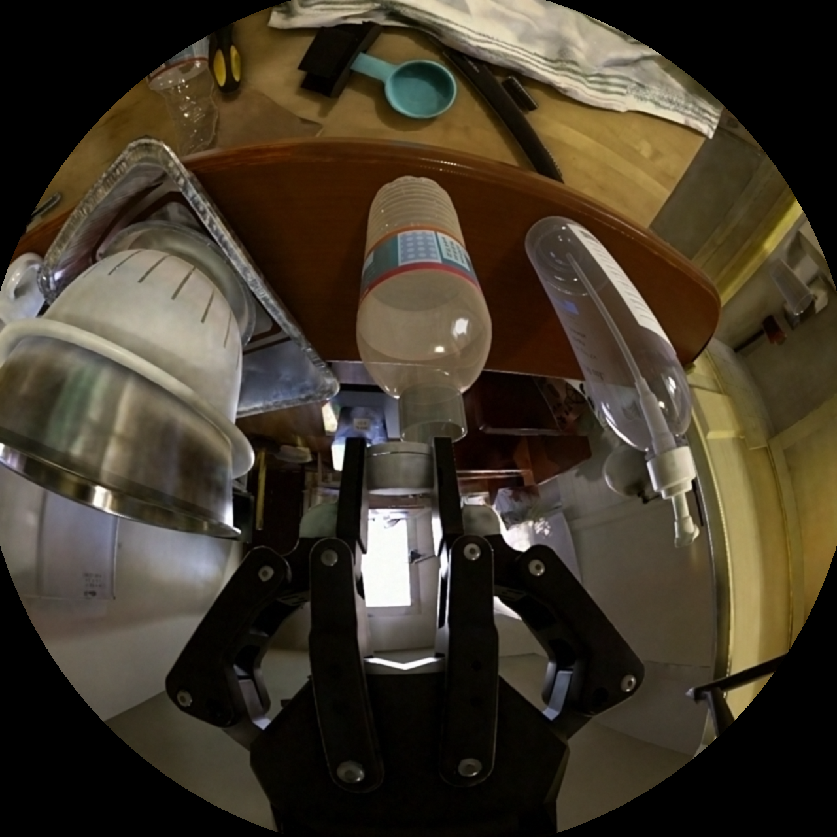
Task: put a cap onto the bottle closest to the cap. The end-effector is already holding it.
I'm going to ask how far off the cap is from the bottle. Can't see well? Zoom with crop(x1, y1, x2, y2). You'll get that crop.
crop(270, 320, 480, 530)
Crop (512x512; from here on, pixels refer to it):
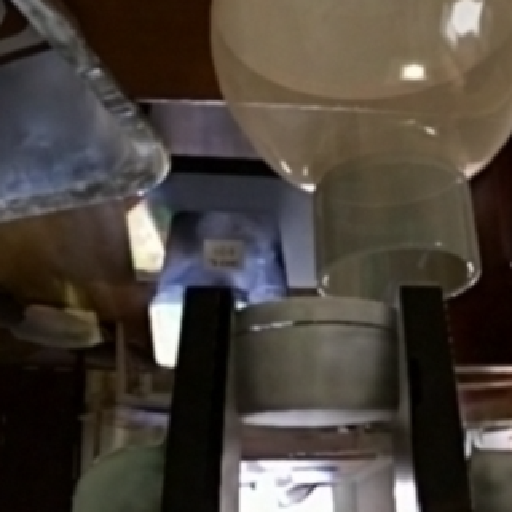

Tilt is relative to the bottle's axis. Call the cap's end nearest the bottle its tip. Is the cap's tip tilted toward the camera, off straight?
Yes.

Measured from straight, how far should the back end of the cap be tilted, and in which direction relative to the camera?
6.2°, toward the camera
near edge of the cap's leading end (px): [306, 294]
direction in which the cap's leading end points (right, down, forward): [-0.04, -0.94, 0.34]
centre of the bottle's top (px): [398, 280]
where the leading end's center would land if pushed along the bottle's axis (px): [312, 282]
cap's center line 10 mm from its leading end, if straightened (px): [316, 381]
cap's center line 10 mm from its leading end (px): [315, 383]

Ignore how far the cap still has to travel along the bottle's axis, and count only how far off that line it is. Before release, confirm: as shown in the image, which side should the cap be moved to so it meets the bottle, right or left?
Right

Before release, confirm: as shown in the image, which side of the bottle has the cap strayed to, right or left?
Left
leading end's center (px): [314, 318]
